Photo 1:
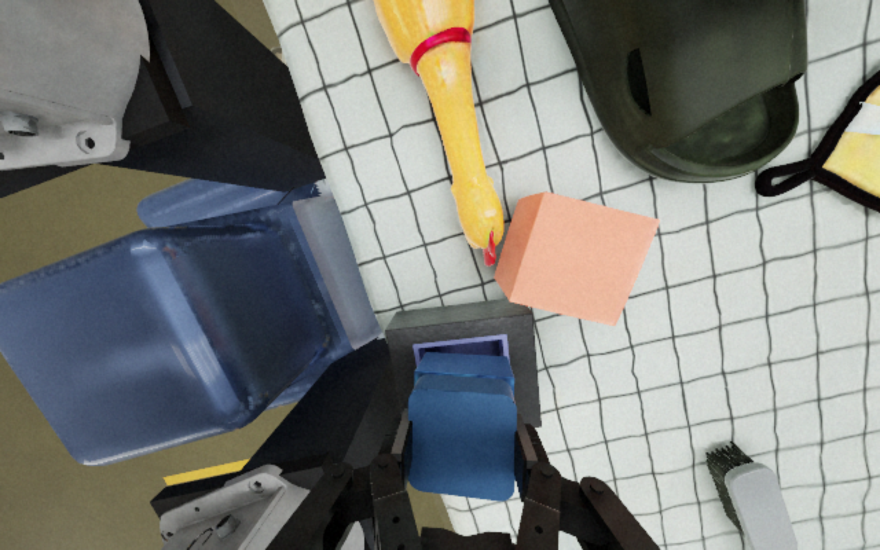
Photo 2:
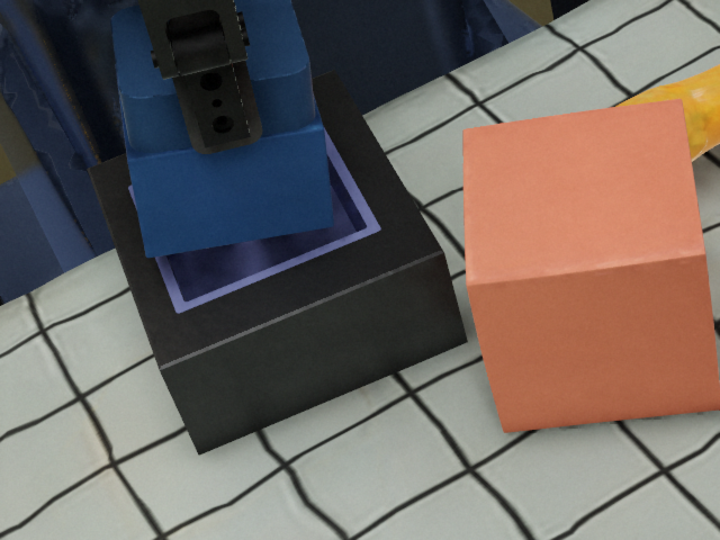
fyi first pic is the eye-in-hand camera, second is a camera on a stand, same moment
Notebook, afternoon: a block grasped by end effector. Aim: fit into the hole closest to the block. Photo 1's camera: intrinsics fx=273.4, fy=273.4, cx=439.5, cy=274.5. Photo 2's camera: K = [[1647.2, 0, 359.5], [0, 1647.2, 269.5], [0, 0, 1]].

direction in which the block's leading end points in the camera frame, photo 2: [0.07, 0.79, 0.61]
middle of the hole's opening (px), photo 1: (464, 381)
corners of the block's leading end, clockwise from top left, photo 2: (132, 155), (305, 127), (335, 227), (146, 259)
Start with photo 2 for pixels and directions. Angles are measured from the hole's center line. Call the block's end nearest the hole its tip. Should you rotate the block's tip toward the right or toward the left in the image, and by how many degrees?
Toward the right, 10°
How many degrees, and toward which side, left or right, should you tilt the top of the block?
10 degrees, left
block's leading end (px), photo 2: (229, 190)
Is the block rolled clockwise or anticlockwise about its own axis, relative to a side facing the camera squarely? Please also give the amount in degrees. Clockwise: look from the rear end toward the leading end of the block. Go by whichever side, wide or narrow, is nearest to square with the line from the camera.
anticlockwise, 2°
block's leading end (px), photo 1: (465, 394)
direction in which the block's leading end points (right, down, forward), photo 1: [0.14, -0.04, 0.99]
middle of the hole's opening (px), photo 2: (249, 207)
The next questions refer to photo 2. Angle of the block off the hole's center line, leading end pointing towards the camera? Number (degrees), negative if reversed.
+4
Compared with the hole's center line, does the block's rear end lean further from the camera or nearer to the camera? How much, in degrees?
further, 4°
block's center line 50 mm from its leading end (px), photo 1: (461, 435)
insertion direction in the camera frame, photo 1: [0.05, -0.20, 0.98]
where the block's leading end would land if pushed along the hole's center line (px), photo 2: (237, 210)
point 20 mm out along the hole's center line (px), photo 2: (233, 163)
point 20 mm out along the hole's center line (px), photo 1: (465, 398)
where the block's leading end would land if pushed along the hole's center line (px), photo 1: (464, 386)
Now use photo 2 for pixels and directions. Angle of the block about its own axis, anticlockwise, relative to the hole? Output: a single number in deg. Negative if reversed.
-8
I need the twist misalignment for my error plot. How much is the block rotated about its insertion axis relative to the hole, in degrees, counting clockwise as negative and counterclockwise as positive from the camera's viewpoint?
-8°
